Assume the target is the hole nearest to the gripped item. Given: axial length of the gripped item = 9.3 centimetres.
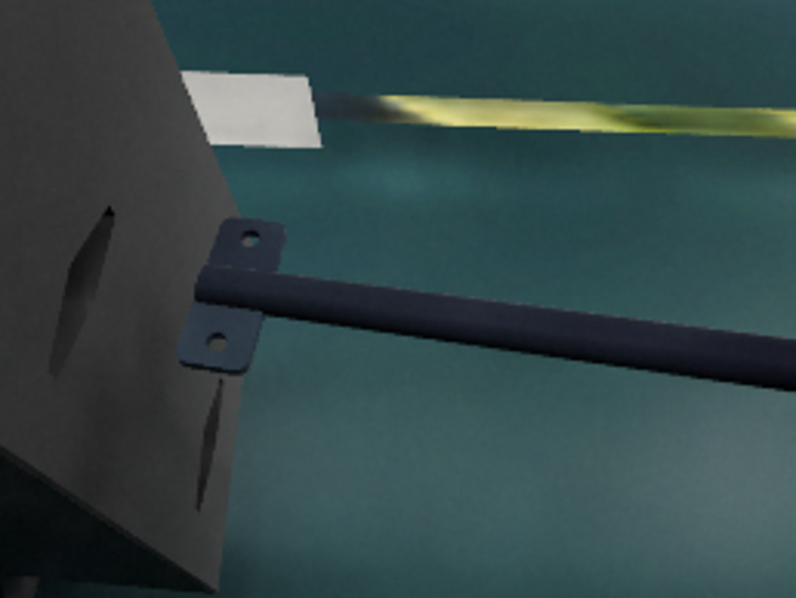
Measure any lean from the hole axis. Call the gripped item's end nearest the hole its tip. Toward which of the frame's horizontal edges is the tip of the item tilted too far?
Toward the top edge
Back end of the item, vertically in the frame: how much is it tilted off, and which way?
8°, down
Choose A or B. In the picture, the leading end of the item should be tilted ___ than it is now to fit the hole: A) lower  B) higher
A
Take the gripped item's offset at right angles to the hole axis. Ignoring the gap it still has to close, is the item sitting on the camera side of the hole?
No
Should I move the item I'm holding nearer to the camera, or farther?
I should move it nearer.
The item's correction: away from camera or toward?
Toward the camera.
